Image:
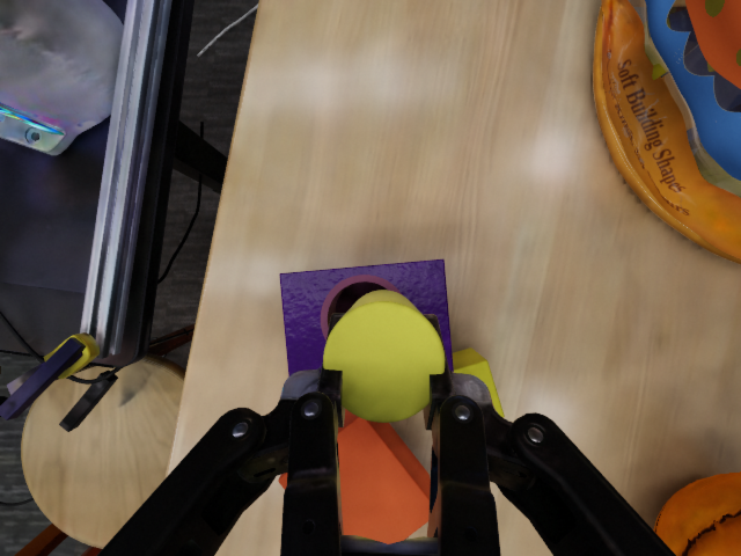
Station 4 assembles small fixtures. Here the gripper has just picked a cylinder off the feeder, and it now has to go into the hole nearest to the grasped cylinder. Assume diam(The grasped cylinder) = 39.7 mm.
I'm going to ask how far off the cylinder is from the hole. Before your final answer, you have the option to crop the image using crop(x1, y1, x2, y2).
crop(280, 210, 490, 420)
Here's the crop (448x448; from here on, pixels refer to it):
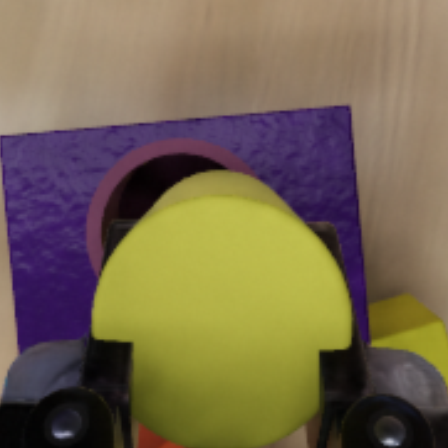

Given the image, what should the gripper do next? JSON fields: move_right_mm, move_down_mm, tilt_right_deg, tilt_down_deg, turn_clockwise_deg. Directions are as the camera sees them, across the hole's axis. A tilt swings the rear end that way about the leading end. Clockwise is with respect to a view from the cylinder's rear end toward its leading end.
{"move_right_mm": -10.1, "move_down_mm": -3.7, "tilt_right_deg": 1, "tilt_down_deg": 0, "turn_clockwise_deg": 0}

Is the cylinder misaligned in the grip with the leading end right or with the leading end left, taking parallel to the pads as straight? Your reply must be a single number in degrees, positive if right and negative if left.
1.2

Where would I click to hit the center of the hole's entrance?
(180, 233)

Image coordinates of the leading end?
(220, 247)

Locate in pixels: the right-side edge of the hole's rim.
(261, 233)

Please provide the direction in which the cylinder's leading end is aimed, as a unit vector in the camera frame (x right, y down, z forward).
[0.03, -0.01, 1.00]

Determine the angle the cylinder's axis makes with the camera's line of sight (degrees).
8.9°

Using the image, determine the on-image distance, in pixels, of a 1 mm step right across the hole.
3.9

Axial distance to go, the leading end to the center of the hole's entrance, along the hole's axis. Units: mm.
Unclear from nearly end-on: roughly 0 to 14 mm. A look from the side would settle it.

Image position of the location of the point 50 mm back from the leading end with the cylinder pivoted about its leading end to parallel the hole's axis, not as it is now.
(225, 290)

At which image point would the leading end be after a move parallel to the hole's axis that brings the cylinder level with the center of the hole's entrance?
(220, 247)

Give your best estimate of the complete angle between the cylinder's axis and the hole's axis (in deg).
0.8°
